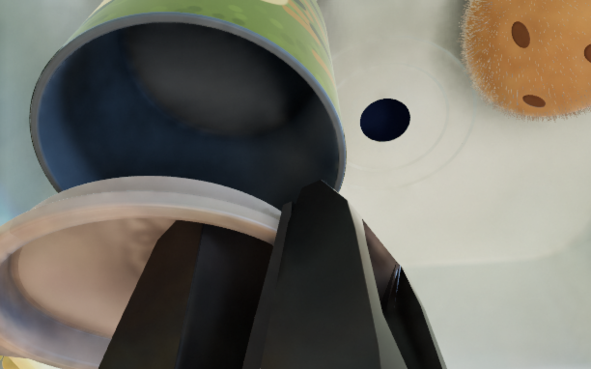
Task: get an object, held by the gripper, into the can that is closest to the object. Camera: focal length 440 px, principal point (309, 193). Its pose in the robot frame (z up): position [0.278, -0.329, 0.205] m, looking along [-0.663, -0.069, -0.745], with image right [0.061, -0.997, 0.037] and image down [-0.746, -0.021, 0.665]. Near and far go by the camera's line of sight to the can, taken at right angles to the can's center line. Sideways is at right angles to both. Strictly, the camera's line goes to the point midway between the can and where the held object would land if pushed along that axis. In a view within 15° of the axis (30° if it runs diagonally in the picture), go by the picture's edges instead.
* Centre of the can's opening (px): (195, 166)
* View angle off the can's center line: 39.8°
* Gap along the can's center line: 16.2 mm
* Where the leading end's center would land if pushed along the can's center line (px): (184, 219)
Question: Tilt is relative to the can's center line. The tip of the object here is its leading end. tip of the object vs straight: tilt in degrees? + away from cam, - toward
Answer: -3.6°
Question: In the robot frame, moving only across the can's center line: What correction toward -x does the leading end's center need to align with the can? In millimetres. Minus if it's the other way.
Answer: -15.5
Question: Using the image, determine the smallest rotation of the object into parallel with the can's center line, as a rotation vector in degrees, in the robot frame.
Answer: [-4, 5, 0]
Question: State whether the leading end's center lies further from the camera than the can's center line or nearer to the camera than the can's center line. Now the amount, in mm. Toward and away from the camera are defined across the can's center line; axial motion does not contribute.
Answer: 16.0 mm further
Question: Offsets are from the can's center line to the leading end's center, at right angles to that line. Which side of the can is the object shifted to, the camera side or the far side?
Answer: The far side, 16.0 mm.
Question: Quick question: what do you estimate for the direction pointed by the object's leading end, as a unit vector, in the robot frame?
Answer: [0.09, 0.07, -0.99]
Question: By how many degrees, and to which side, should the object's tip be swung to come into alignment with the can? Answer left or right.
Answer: 5.2 degrees, right
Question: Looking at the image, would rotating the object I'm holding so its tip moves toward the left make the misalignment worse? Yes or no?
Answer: Yes
